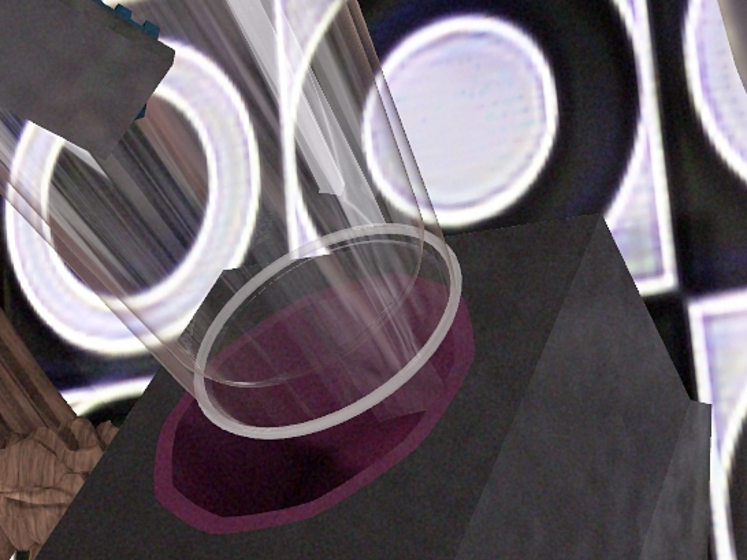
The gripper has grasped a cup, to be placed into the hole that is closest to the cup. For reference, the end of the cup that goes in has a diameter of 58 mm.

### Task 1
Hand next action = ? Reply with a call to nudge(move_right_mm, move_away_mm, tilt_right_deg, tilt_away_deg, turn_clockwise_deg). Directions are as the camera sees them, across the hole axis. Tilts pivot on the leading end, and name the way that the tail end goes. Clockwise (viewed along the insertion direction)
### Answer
nudge(-9.0, 6.1, 0, 4, 0)
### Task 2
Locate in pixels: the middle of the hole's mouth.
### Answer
(308, 394)
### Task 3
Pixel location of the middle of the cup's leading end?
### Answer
(326, 329)
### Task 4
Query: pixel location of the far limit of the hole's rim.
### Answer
(267, 326)
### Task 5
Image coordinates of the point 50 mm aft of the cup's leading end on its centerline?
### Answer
(188, 106)
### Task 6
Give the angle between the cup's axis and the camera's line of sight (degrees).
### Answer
55°
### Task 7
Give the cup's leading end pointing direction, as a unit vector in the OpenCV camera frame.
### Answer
[0.43, 0.70, 0.58]
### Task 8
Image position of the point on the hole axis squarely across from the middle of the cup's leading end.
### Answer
(274, 342)
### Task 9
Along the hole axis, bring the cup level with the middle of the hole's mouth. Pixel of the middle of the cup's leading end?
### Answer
(360, 382)
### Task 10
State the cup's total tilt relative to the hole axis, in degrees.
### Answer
4°
